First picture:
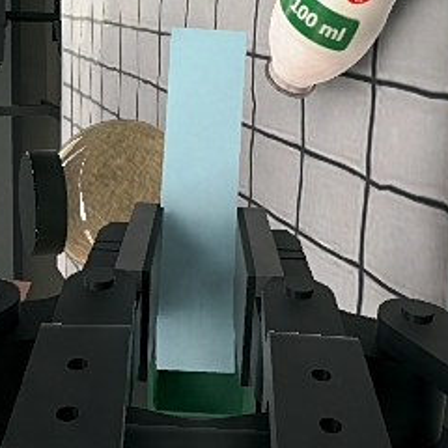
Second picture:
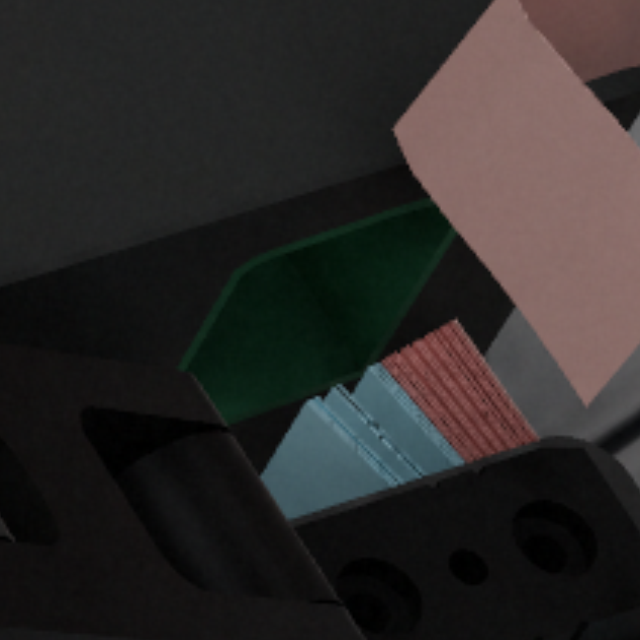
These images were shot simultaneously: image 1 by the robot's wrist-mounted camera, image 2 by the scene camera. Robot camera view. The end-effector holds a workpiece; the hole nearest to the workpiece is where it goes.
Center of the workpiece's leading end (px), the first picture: [193, 357]
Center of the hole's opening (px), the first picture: [204, 383]
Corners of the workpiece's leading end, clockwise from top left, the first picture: [156, 342], [229, 346], [234, 373], [152, 369]
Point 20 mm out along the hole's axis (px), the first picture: [209, 307]
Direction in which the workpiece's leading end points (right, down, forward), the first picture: [-0.05, 1.00, 0.00]
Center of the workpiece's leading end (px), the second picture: [336, 423]
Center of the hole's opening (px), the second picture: [305, 321]
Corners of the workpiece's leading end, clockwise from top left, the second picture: [309, 396], [448, 312], [362, 449], [224, 534]
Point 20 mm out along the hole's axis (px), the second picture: [442, 533]
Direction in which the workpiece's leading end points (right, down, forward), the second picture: [-0.66, -0.70, 0.27]
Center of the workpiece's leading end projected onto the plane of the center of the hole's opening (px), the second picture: [265, 314]
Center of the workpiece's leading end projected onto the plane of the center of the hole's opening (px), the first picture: [190, 397]

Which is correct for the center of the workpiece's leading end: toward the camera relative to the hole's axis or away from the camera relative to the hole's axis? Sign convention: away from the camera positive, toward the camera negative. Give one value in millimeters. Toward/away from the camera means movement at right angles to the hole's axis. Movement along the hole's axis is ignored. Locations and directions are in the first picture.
-5.3

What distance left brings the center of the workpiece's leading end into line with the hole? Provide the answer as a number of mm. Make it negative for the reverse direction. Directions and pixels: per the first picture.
-3.0

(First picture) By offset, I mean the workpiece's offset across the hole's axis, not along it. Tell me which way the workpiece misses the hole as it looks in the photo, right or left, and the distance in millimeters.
Left, 3.0 millimeters

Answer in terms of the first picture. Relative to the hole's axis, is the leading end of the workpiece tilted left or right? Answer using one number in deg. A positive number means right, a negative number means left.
+1

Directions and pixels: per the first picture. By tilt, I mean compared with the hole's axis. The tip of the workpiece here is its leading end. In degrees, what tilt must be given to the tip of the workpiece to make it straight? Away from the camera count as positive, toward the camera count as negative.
+11°

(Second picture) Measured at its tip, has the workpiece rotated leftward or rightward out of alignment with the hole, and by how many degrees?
Leftward, 9°

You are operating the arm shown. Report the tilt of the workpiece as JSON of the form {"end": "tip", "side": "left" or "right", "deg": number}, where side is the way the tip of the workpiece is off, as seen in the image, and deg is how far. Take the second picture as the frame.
{"end": "tip", "side": "left", "deg": 9}
